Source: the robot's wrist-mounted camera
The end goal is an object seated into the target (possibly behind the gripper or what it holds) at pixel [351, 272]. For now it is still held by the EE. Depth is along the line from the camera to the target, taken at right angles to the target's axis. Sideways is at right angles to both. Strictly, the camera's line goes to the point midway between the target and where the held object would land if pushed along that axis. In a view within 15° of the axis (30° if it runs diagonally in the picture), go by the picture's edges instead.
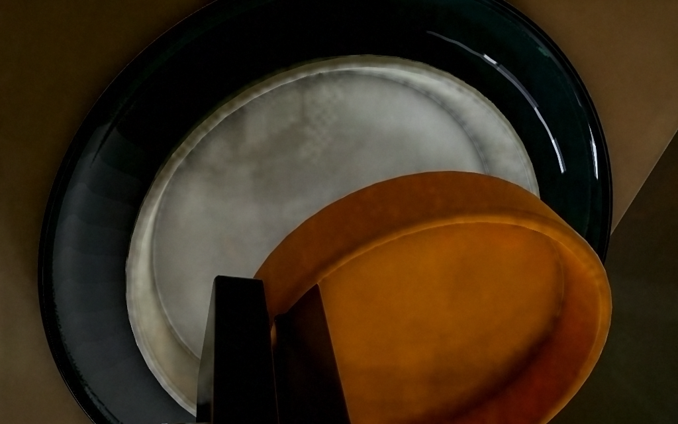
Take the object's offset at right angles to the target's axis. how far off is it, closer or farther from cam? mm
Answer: closer, 10 mm

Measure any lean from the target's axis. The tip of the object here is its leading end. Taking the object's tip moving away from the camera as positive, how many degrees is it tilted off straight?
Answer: -8.3°

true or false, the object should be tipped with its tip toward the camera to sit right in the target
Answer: false

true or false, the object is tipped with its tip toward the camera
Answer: true

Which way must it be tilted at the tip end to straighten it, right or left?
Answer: left

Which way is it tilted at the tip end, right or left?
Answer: right
